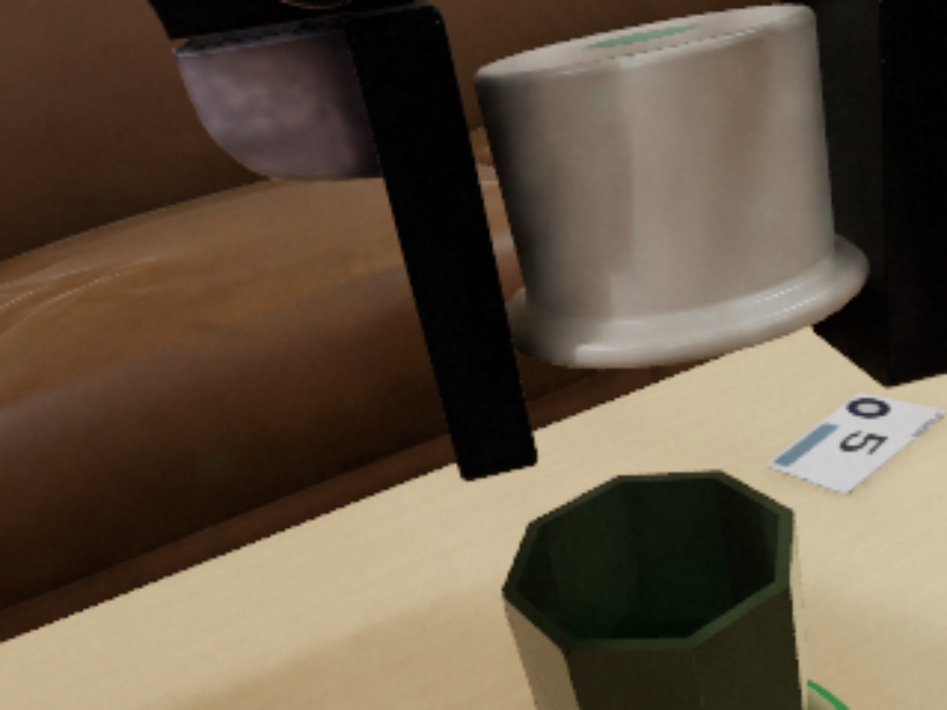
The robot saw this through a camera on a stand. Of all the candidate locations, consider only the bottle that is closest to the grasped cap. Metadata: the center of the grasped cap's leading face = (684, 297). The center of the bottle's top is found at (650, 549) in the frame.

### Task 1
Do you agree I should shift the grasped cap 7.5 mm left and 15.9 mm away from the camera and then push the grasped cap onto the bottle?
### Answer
Not yet. That move goes the wrong way. Tilt the grasped cap's top 5 degrees toward the camera, pivoting on its bottom. Move the grasped cap 7.5 mm left and 15.9 mm toward the camera. Then slide it straight on.
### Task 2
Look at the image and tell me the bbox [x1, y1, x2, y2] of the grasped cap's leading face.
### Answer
[505, 240, 869, 372]
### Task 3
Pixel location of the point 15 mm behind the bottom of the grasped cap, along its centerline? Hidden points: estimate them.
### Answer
(656, 138)
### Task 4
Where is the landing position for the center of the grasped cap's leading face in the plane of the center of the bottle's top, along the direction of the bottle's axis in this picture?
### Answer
(707, 451)
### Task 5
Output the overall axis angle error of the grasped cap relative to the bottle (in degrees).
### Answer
6 degrees
